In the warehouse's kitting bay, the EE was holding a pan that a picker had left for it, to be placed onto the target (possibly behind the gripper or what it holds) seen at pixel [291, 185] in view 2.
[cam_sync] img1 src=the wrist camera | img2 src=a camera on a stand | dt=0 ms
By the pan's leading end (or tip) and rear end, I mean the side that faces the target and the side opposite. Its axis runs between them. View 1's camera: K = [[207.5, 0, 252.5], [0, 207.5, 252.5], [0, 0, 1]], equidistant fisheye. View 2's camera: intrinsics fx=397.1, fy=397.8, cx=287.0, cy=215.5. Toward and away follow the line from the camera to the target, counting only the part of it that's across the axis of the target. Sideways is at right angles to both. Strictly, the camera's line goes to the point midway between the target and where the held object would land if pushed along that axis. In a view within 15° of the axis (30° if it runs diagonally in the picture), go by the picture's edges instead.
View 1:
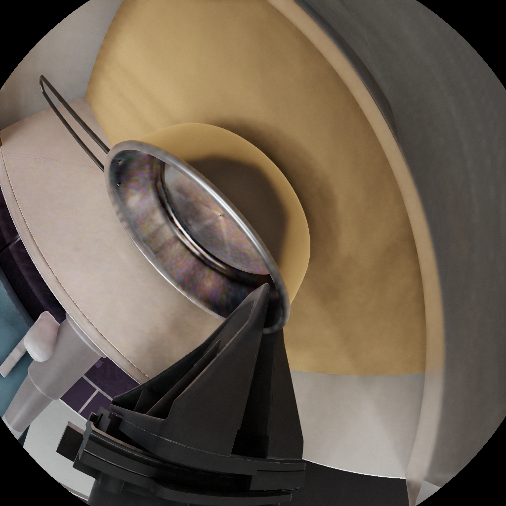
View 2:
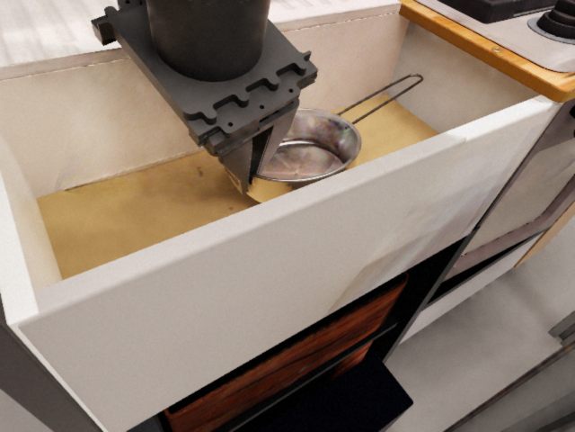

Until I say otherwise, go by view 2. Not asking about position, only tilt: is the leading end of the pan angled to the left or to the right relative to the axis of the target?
right
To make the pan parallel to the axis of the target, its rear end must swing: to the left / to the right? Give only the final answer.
right
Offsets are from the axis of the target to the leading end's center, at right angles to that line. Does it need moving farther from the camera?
No.
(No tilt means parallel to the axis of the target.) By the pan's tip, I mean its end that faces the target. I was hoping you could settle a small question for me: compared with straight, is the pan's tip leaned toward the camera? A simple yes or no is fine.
Yes
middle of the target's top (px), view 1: (237, 207)
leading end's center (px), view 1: (221, 214)
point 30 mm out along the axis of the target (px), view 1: (201, 238)
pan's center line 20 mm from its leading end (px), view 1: (193, 241)
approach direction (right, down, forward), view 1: [0.47, -0.57, 0.67]
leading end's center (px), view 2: (295, 173)
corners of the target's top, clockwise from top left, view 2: (34, 197), (386, 93), (498, 176), (94, 379)
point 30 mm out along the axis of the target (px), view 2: (295, 157)
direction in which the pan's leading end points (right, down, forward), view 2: [0.06, 0.73, 0.68]
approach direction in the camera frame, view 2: [-0.10, 0.67, 0.74]
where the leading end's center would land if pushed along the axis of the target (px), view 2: (293, 184)
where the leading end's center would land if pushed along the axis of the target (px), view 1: (234, 204)
